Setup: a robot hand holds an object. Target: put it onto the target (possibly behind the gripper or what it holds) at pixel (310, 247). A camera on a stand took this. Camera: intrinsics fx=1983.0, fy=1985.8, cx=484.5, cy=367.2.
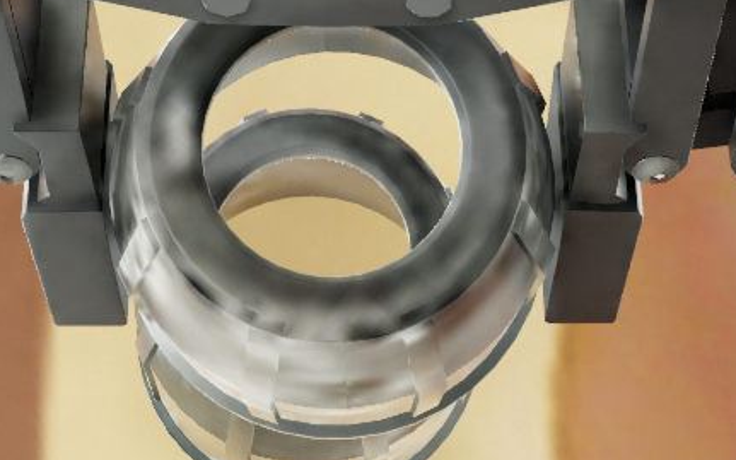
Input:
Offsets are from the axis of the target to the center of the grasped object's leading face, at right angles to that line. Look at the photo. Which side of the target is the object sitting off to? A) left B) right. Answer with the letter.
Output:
B
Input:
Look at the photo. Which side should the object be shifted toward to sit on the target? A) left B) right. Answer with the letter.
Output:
A
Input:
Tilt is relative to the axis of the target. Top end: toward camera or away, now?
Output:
toward
